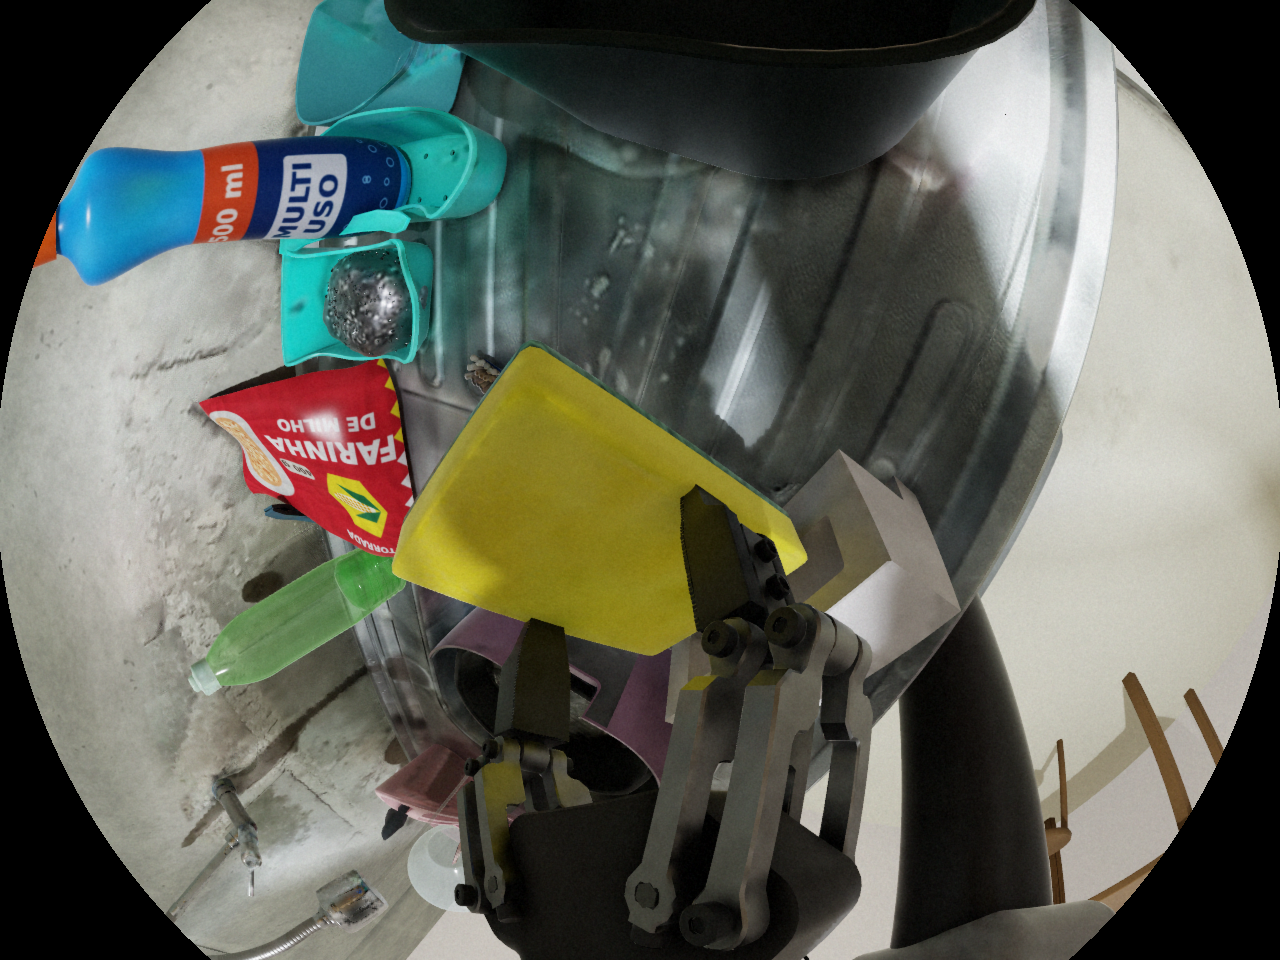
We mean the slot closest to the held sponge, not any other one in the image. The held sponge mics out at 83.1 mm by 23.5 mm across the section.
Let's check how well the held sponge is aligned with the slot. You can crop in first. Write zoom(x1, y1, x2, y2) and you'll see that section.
zoom(350, 180, 1020, 850)
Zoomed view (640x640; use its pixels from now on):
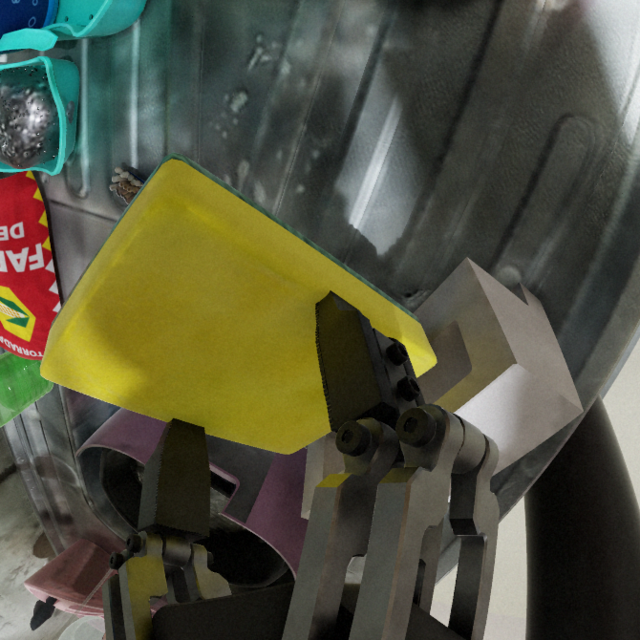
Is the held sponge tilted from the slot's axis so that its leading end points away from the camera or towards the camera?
Away
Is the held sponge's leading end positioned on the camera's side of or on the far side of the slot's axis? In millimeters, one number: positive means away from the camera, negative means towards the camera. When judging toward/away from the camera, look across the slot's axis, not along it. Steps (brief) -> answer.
Leading end at (351, 393), slot at (386, 410)
Gap along the axis ≈ 10.9 mm
Pushed straight in, it lands at (371, 403)
Its miss has a component of 16.3 px away from the camera
Scale that way ≈ 1.2 px/mm
Offset = 16.3 / 1.2 = 13.6 mm
Answer: 13.6
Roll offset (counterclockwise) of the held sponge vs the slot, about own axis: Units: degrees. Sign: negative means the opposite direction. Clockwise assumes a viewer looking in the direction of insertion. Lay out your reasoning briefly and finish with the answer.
Across its leading end, its midline runs from (286, 434) to (429, 340)
Matched to the slot, that would run from (286, 433) to (429, 341)
So it's rolled about 1° counterclockwise
Answer: 1
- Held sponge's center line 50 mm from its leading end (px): (263, 356)
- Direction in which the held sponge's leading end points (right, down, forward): [0.73, 0.42, 0.54]
